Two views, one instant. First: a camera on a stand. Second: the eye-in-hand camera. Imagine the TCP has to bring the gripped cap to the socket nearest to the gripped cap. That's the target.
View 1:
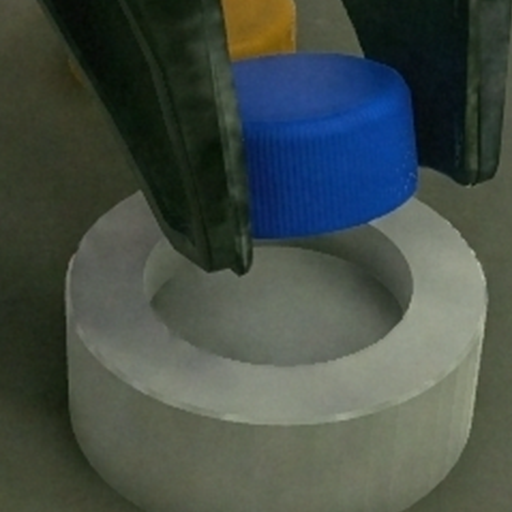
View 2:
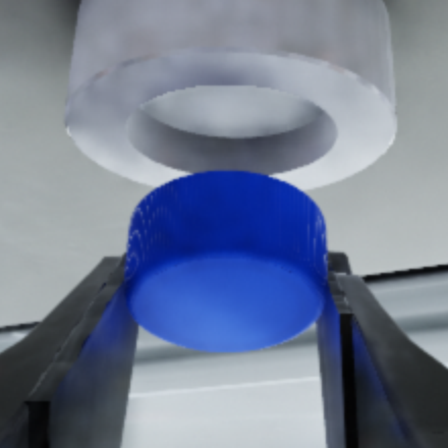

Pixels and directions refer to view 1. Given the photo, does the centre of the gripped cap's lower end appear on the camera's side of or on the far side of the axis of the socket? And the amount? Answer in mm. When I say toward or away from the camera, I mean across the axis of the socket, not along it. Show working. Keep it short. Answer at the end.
View 1: leading end at (293, 188), socket at (279, 277)
View 2: leading end at (228, 232), socket at (232, 136)
Let g be the gap along the axis, d the offset away from view 1's camera, and s the offset to the right in view 1
s ≈ 1.2 mm
In view 1 it looks 11.0 mm out along the axis: 0.79 g + 0.62 d = 11.0
In view 2 it looks 15.3 mm out along the axis: 0.9 g - 0.37 d + 0.22 s = 15.3
Solving: g = 15.8 mm, d = -2.3 mm
Answer: 2.3 mm to the camera's side
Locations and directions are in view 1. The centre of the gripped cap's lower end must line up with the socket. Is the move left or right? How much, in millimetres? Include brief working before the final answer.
Leading end at (293, 188), socket at (279, 277)
Gap along the axis ≈ 15.8 mm
Pushed straight in, it lands at (287, 288)
Its miss has a component of 9.0 px right
Scale that way ≈ 7.77 px/mm
Offset = 9.0 / 7.77 = 1.2 mm
Answer: 1.2 mm left
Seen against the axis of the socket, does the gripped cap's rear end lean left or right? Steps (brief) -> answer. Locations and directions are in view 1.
Leading end at (293, 188)
10 mm back along its center line: (285, 112)
If it were straight, that would be at (296, 121)
The difference has a component of 11.3 px left
At about 8.28 px/mm, that's 11.3 / 8.28 = 1.4 mm
Its rear end leans asin(1.4 / 10) = 8° that way, so its leading end points right
Answer: left
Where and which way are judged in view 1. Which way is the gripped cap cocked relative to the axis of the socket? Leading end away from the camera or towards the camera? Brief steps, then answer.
If it were straight, the gripped cap would be seen about 55° from end-on
It's seen about 69° from end-on
Its rear end leans 69 - 55 = 14° away from the camera, so its leading end points towards the camera
Answer: towards
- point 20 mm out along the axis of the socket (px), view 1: (285, 149)
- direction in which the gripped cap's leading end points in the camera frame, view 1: [0.06, 0.94, 0.33]
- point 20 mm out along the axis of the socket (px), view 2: (228, 253)
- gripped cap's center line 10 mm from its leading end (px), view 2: (226, 287)
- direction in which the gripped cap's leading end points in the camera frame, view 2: [-0.03, -0.70, 0.71]
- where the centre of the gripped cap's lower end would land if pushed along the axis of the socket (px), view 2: (231, 142)
